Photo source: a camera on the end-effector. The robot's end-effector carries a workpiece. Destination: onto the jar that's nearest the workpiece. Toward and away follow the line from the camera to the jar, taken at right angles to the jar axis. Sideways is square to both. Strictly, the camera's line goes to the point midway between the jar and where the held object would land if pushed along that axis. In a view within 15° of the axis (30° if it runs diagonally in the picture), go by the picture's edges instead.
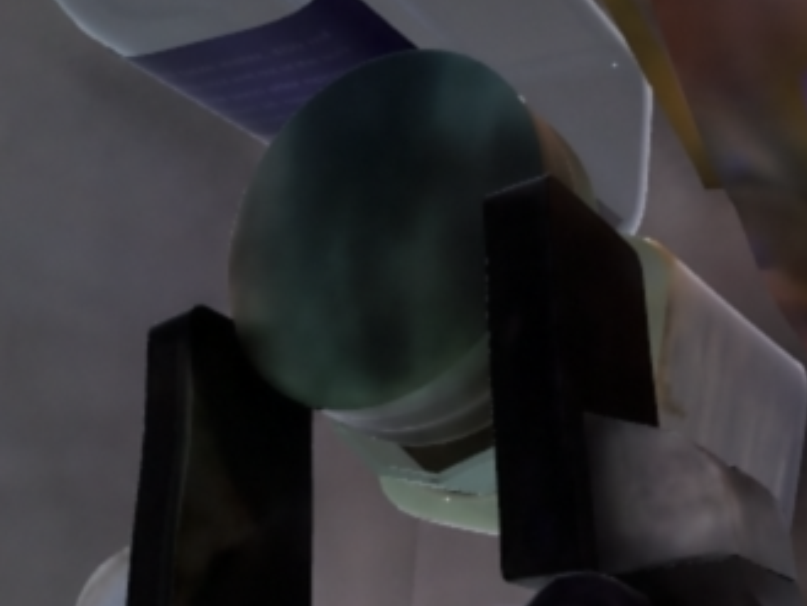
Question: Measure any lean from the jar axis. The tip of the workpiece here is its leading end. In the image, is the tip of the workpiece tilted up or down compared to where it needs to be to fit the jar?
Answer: down
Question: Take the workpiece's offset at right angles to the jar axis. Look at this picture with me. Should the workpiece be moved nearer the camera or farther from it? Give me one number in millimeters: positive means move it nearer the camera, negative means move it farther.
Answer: -3.8 mm
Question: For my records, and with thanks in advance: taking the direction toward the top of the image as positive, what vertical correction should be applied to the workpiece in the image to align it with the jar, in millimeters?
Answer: -8.7 mm
